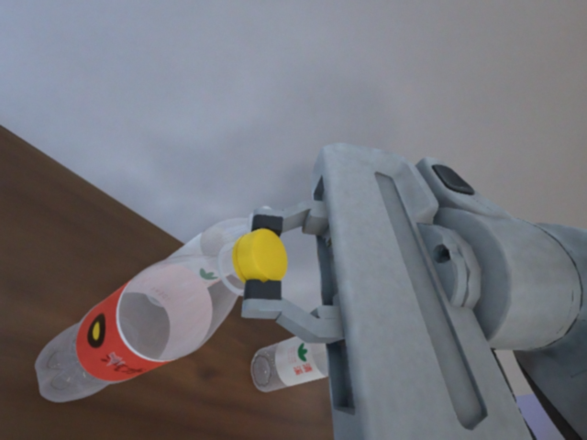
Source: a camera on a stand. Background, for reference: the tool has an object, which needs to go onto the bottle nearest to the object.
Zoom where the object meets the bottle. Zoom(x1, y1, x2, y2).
zoom(180, 200, 290, 310)
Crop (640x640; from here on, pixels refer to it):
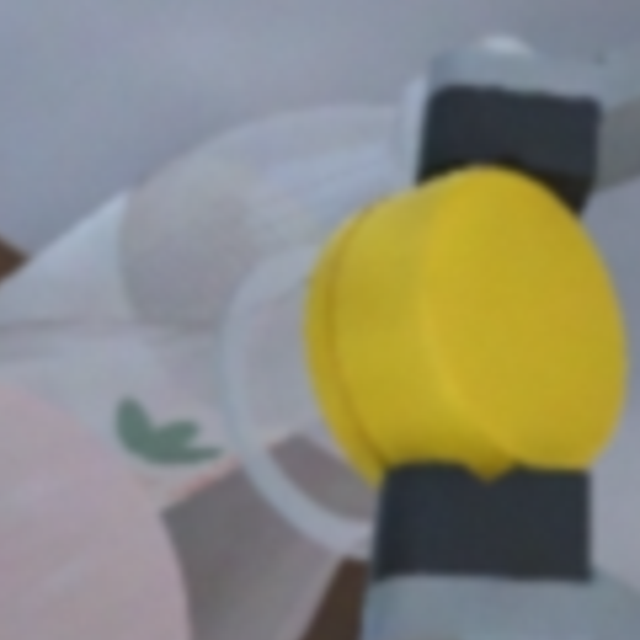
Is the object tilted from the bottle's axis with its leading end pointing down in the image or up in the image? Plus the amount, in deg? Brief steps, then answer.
Leading end at (425, 354)
10 mm back along its center line: (502, 326)
If it were straight, that would be at (500, 310)
The difference has a component of 14.9 px down in the image
At about 10.52 px/mm, that's 14.9 / 10.52 = 1.4 mm
Its rear end leans asin(1.4 / 10) = 8° that way, so its leading end points up in the image
Answer: up, 8 degrees
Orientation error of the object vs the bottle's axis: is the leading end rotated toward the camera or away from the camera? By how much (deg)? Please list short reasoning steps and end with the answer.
Leading end at (425, 354)
10 mm back along its center line: (502, 326)
If it were straight, that would be at (500, 310)
The difference has a component of 5.2 px toward the camera
At about 5.76 px/mm, that's 5.2 / 5.76 = 0.9 mm
Its rear end leans asin(0.9 / 10) = 5° that way, so its leading end points away from the camera
Answer: away, 5 degrees
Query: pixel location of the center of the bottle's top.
(362, 389)
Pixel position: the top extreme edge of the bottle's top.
(284, 247)
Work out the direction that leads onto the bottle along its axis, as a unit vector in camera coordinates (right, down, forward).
[-0.79, 0.49, 0.37]
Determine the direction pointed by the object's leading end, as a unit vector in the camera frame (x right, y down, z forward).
[-0.82, 0.35, 0.46]
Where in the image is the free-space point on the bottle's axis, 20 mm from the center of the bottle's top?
(510, 304)
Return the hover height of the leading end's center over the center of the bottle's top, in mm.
8.8 mm
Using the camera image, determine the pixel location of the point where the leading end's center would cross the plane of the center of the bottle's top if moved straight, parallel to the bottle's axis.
(363, 390)
